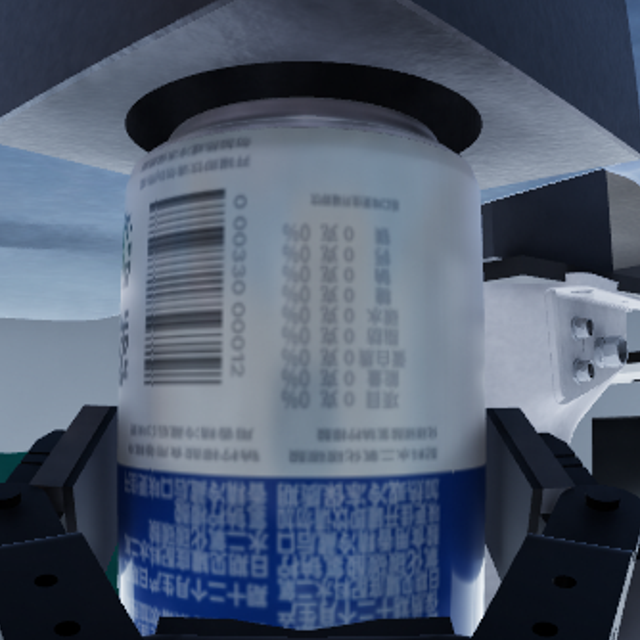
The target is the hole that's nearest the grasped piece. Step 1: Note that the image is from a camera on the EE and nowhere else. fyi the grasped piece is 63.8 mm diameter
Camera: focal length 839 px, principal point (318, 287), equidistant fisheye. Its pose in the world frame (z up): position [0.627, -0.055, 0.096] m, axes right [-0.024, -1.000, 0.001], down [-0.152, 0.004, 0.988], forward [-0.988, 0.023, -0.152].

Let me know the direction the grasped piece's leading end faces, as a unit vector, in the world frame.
[0.01, 0.00, -1.00]
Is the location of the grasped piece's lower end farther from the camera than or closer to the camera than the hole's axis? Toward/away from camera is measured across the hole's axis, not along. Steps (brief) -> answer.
Leading end at (303, 143), hole at (303, 133)
Gap along the axis ≈ 2.9 mm
Pushed straight in, it lands at (303, 128)
Its miss has a component of 4.8 px closer to the camera
Scale that way ≈ 1.77 px/mm
Offset = 4.8 / 1.77 = 2.7 mm
Final answer: Closer
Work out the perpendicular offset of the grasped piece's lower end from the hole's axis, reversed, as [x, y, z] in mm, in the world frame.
[-2.7, 0.0, 0.0]
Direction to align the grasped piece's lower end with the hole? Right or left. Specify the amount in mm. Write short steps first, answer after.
Leading end at (303, 143), hole at (303, 133)
Gap along the axis ≈ 2.9 mm
Pushed straight in, it lands at (303, 128)
Its miss has a component of 0.4 px left
Scale that way ≈ 5.36 px/mm
Offset = 0.4 / 5.36 = 0.1 mm
Final answer: Right, 0.1 mm
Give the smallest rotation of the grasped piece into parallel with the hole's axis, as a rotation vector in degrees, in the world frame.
[0, 0, 0]
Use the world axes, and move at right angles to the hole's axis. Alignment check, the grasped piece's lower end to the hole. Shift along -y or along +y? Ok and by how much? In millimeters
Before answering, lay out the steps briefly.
Move right ≈ 0.1 mm, along [-0.04, -1.00, 0.00]
Move farther from the camera ≈ 2.7 mm, along [-1.00, 0.04, 0.00]
y: 0.1 × -1.0 + 2.7 × 0.04 = 0.0 mm
Final answer: 0.0 mm
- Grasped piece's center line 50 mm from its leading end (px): (301, 418)
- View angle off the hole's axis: 71°
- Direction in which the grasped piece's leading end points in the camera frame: [0.00, -0.99, 0.15]
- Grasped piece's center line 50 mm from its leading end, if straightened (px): (302, 418)
